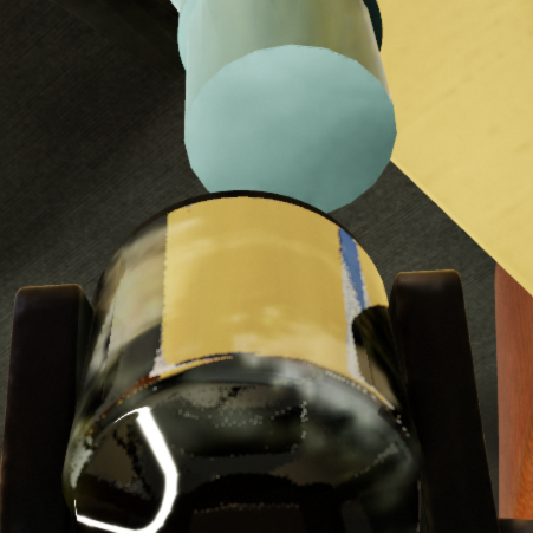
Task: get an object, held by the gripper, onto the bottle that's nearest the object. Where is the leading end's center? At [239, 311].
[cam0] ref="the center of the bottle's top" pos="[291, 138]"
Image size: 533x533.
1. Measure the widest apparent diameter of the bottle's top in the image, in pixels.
212 px
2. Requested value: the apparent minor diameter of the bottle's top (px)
175 px
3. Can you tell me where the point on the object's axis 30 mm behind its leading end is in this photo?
[248, 491]
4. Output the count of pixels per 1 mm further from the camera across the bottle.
5.5
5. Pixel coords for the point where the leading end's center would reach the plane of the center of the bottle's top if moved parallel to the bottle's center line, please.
[236, 165]
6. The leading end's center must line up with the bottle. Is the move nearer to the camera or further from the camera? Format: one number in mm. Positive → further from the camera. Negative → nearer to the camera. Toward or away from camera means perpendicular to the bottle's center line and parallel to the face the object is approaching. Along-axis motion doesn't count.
-4
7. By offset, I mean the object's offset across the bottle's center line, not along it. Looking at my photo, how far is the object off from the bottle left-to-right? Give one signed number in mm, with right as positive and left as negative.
-9 mm
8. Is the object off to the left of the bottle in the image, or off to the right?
It's off to the left.
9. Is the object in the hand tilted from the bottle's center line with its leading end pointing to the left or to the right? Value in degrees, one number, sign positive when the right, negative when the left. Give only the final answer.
-1.4
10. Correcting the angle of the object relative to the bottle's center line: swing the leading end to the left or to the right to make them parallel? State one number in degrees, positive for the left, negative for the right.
-1.4
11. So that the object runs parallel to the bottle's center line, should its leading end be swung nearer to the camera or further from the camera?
nearer
